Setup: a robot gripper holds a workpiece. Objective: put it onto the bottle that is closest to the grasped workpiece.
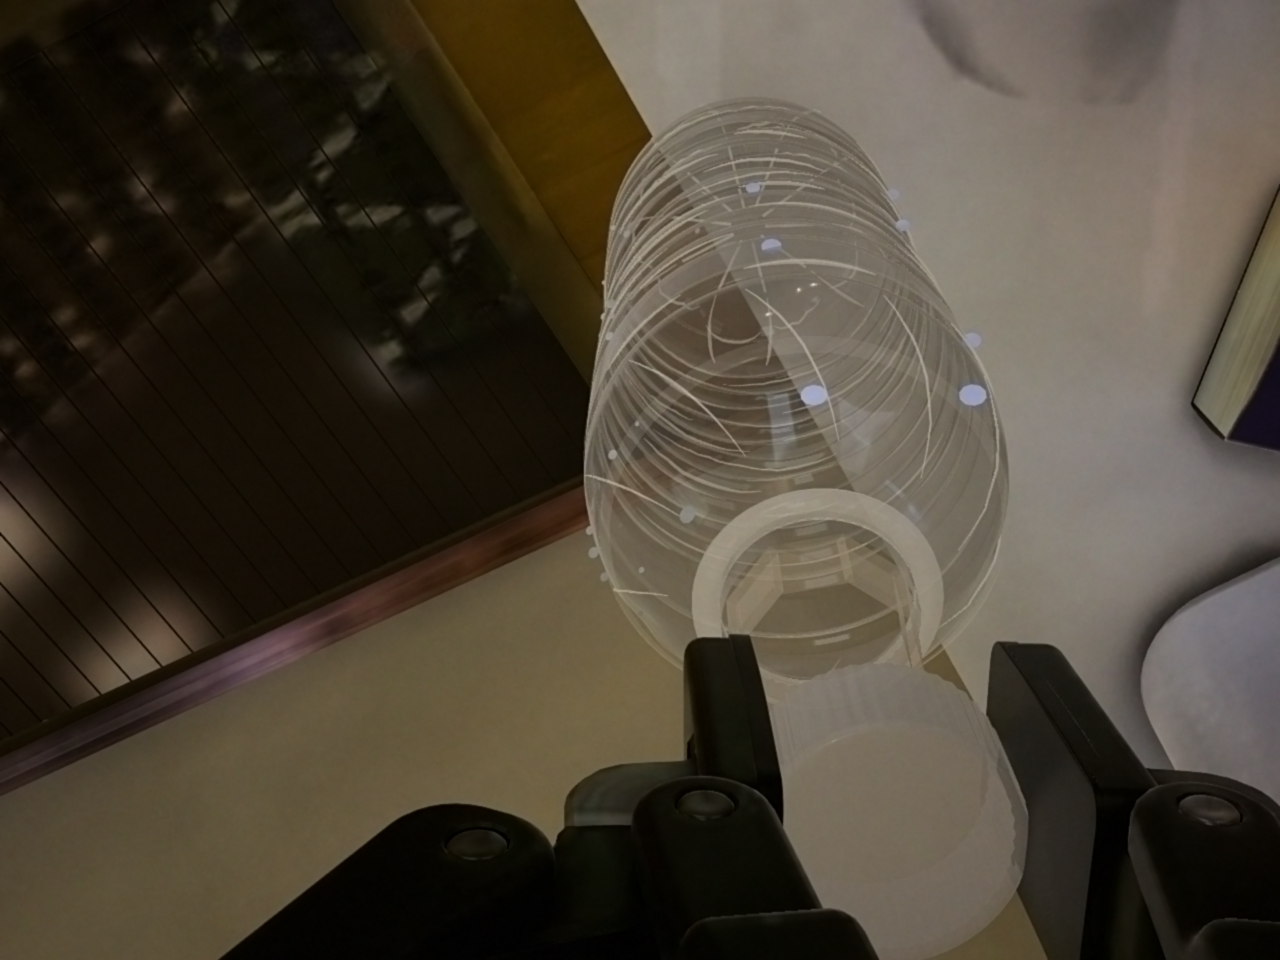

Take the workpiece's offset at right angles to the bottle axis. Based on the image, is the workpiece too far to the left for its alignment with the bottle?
No
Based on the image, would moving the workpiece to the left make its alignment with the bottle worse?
No
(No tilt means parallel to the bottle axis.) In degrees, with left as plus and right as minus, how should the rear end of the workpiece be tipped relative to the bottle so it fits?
+2°
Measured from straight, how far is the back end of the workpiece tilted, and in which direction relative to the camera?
7°, toward the camera
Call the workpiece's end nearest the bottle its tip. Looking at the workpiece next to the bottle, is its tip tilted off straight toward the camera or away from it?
Its tip is tilted off away from the camera.
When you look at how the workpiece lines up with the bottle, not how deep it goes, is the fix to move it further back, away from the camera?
No
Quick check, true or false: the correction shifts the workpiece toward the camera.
True
